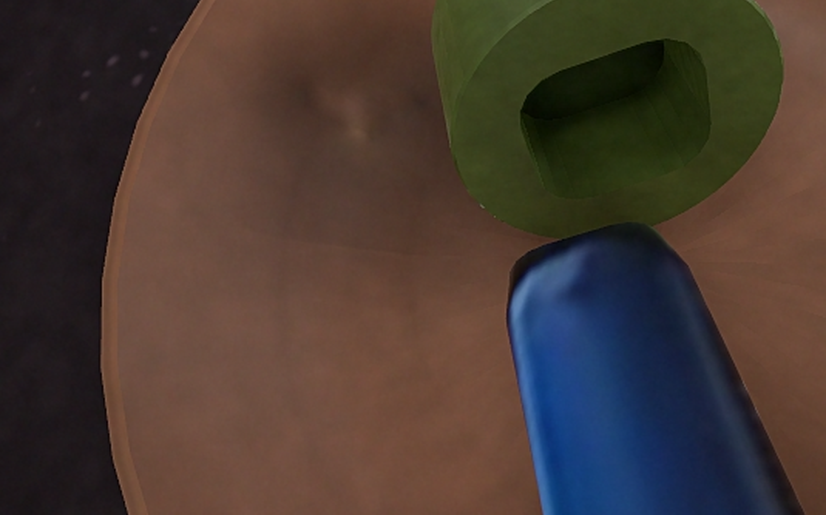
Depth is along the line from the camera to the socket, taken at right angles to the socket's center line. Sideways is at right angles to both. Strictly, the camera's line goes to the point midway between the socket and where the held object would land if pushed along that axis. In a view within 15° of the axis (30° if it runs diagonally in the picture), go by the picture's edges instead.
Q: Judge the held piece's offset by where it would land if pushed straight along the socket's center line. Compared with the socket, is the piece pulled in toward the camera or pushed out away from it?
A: Pushed out
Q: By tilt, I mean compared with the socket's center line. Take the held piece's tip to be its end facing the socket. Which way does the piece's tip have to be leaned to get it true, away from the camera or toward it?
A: Away
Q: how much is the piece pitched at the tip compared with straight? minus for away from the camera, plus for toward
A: +6°
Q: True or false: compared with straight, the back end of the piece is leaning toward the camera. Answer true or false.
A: false
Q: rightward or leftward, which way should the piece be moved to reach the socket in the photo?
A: rightward
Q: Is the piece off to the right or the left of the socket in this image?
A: The left
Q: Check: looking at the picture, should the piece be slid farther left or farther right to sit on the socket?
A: Farther right
